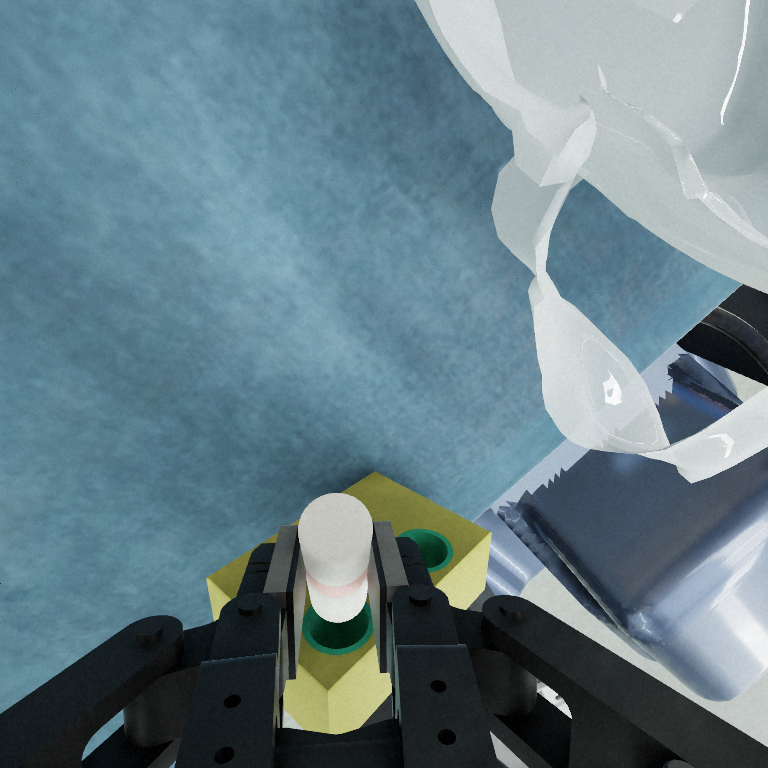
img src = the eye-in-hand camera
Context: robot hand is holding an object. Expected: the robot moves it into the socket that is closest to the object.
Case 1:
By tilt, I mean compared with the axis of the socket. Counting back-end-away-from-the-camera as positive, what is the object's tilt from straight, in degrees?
-27 degrees
